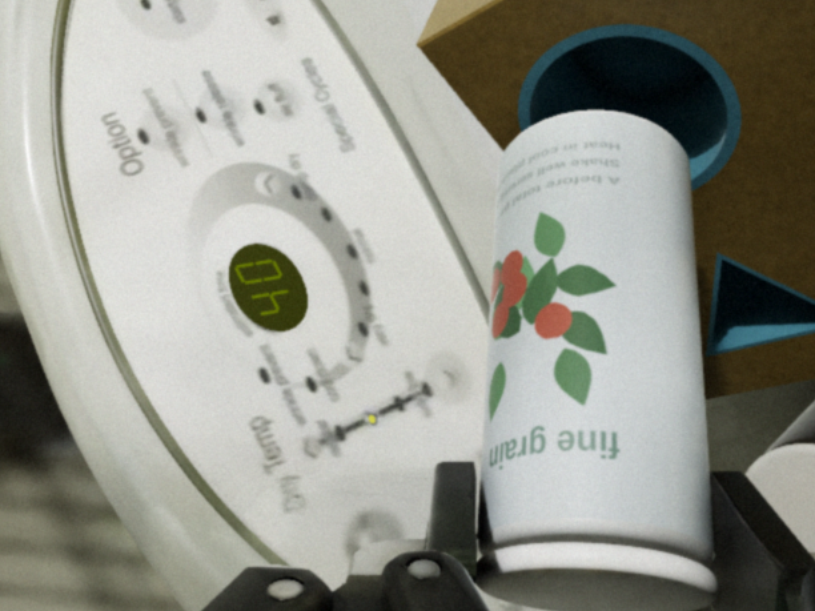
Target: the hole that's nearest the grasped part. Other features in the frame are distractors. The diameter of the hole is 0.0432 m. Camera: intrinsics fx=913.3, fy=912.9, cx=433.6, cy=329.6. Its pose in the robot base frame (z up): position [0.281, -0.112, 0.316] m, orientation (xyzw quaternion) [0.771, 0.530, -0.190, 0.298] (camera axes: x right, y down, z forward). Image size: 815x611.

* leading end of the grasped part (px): (592, 168)
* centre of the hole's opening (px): (625, 122)
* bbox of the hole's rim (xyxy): [529, 36, 727, 195]
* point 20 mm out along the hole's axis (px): (611, 183)
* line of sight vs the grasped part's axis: 53 deg
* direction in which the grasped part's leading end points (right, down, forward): [0.09, -0.89, 0.45]
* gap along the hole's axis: 12 mm
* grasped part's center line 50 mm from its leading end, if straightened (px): (547, 345)
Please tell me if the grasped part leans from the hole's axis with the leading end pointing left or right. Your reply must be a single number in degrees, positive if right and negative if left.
-10
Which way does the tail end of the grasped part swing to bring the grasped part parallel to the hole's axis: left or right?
left
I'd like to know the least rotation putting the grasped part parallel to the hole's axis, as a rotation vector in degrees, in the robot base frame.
[0, -15, 0]
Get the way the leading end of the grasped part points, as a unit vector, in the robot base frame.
[-0.79, 0.00, -0.62]
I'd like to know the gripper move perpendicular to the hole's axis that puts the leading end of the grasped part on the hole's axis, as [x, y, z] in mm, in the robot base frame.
[0.0, 6.7, 0.0]
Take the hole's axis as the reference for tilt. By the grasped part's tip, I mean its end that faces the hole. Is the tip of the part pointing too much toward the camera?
Yes
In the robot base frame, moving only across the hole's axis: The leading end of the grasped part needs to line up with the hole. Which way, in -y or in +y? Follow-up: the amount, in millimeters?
+y, 7 mm
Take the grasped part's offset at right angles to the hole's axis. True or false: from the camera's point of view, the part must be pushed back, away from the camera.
False
